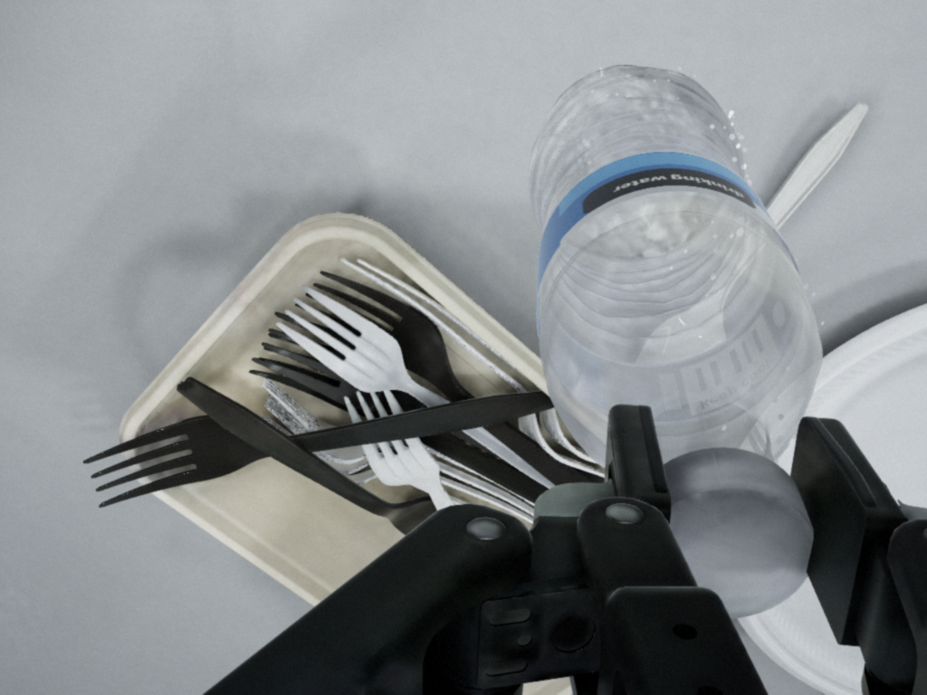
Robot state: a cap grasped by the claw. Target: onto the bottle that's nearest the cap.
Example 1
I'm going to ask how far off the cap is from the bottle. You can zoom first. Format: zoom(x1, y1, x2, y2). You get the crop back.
zoom(570, 370, 810, 610)
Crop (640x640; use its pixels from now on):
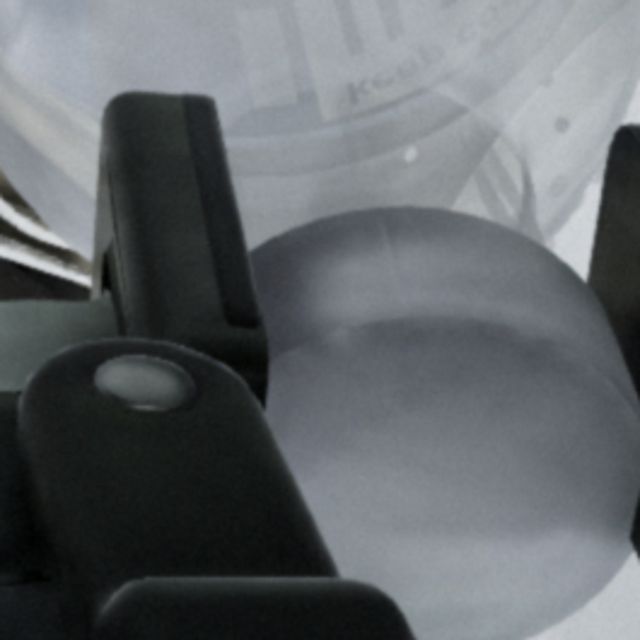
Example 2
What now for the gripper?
Move the cap 5 mm closer to the camera. Then push it straight on.
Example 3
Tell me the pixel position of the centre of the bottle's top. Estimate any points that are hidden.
[368, 310]
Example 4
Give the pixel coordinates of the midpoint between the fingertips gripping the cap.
[390, 239]
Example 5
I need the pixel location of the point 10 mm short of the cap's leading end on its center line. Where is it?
[410, 480]
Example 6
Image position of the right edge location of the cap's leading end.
[613, 335]
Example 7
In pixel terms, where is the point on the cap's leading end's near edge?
[343, 204]
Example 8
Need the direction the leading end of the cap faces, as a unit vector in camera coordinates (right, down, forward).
[0.08, -0.49, 0.87]
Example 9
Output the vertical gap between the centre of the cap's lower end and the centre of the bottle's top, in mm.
1 mm
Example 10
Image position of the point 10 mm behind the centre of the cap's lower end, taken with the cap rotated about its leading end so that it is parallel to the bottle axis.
[410, 479]
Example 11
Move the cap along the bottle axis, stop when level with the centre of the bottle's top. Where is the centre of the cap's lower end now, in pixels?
[383, 369]
